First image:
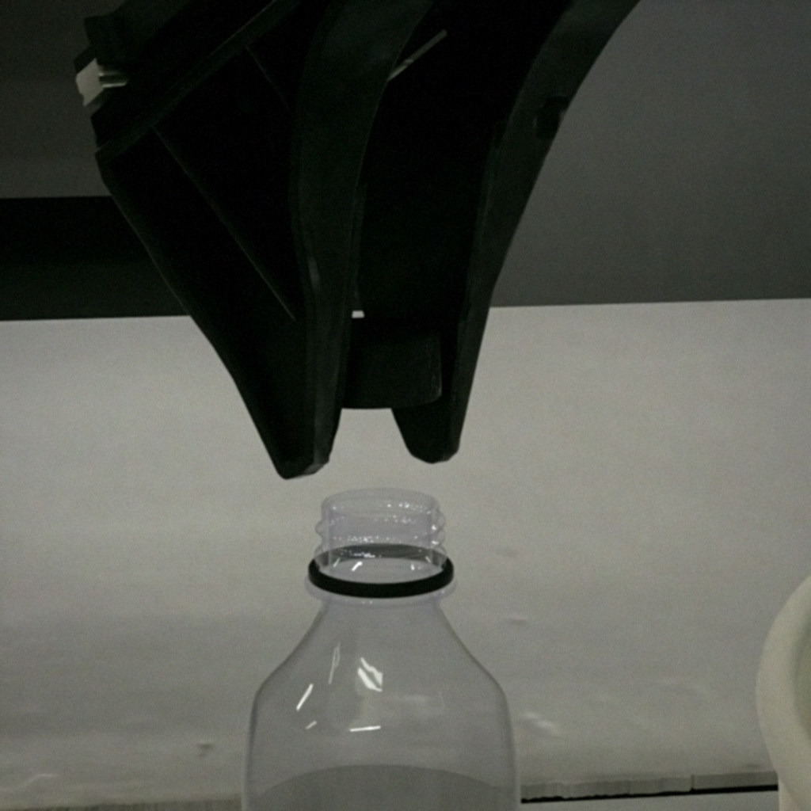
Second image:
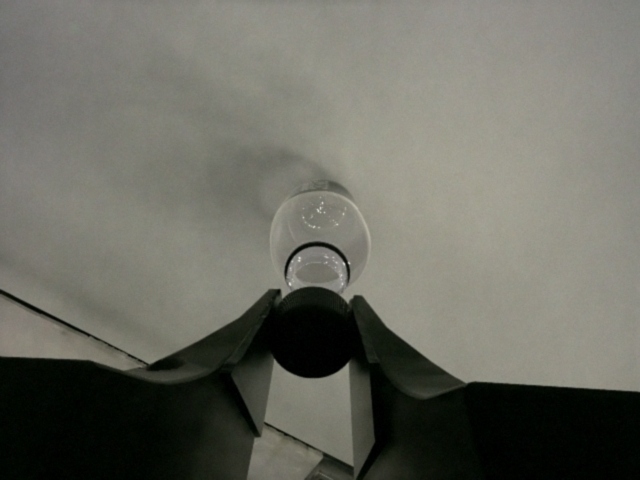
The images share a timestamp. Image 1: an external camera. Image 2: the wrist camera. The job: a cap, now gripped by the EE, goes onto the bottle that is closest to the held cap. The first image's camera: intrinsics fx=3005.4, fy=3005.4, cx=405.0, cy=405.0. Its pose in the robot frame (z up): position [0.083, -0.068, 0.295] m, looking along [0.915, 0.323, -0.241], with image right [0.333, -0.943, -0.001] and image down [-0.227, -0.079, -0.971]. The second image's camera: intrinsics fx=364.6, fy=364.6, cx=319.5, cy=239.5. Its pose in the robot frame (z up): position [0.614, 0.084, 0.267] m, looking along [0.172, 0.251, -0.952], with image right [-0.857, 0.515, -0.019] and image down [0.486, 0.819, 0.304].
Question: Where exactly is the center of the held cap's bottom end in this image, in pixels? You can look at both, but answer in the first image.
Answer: [369, 394]
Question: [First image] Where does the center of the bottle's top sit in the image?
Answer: [380, 503]
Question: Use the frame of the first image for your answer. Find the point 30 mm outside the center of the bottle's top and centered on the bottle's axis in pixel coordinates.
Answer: [379, 363]
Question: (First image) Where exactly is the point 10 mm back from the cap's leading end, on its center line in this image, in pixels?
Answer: [368, 347]
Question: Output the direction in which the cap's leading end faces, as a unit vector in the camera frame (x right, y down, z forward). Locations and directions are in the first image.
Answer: [0.01, 0.98, 0.21]
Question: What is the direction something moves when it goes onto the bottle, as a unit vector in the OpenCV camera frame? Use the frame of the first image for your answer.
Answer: [0.00, 0.97, 0.24]
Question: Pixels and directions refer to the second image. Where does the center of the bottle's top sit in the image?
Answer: [316, 286]
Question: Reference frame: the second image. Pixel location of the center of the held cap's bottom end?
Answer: [313, 322]
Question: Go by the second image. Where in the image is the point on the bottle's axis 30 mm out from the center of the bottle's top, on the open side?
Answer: [314, 323]
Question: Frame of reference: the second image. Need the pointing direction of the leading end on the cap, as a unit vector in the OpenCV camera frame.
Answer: [0.03, -0.34, 0.94]
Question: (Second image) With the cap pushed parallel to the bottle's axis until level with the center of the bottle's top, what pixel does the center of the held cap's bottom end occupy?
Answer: [315, 295]
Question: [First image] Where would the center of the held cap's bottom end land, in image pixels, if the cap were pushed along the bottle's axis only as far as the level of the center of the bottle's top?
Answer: [370, 499]
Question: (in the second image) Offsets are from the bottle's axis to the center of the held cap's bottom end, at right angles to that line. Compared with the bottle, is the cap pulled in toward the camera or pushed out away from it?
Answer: Pushed out
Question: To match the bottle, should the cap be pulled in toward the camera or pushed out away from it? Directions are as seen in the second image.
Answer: Pulled in
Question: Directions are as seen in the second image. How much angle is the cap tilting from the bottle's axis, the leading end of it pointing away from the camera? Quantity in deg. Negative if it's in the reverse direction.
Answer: -2
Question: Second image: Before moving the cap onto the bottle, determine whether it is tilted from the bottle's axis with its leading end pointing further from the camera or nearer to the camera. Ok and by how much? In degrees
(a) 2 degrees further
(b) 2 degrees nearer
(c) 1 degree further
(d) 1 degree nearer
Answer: b
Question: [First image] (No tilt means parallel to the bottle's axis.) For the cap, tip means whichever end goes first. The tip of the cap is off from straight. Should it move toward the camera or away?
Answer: away
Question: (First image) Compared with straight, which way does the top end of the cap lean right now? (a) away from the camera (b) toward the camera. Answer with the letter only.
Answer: a
